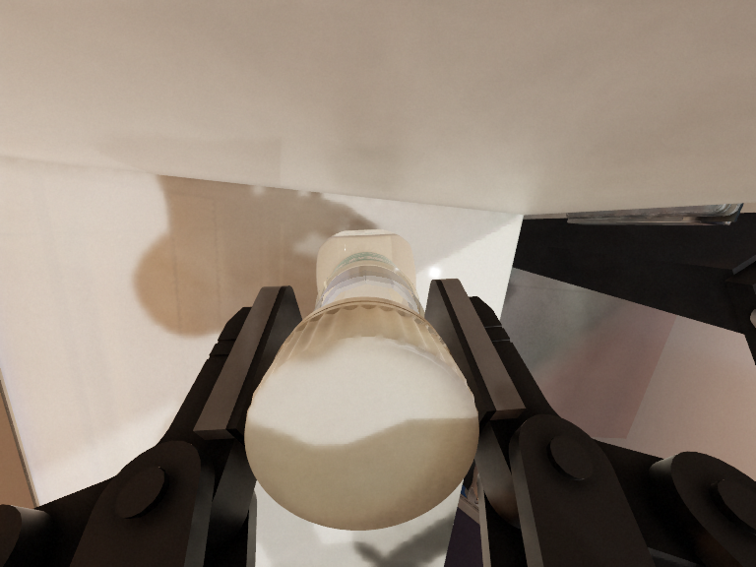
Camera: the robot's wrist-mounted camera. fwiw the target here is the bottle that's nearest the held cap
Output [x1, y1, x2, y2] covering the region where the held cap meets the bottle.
[230, 150, 540, 460]
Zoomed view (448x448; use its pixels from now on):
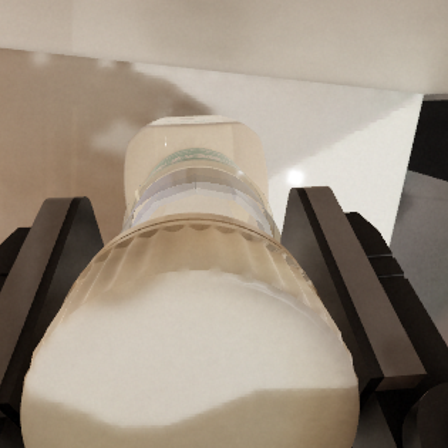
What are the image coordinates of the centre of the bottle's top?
(201, 264)
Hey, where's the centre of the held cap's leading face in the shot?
(195, 329)
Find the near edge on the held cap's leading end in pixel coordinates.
(190, 211)
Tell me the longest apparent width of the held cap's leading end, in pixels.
246 px
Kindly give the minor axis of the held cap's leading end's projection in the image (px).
217 px
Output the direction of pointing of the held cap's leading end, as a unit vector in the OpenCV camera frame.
[-0.05, -0.22, 0.97]
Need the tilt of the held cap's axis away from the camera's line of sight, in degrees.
34°
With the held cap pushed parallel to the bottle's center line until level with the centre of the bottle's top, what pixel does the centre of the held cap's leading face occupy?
(194, 271)
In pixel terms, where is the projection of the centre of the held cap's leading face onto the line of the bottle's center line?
(204, 320)
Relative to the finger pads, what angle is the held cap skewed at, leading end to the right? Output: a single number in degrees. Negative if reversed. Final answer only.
0
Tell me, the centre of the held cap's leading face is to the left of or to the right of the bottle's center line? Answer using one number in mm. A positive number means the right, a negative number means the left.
-1.7
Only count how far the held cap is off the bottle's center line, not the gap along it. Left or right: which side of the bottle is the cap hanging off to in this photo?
left
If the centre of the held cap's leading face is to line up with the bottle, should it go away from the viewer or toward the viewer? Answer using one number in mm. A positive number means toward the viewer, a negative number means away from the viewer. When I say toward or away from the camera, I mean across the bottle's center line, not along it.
1.5
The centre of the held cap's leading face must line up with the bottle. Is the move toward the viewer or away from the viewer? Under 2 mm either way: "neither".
neither
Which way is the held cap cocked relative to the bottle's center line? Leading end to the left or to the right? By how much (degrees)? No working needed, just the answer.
right, 1°
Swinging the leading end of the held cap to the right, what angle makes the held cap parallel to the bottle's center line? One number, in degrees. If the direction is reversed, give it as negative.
-1
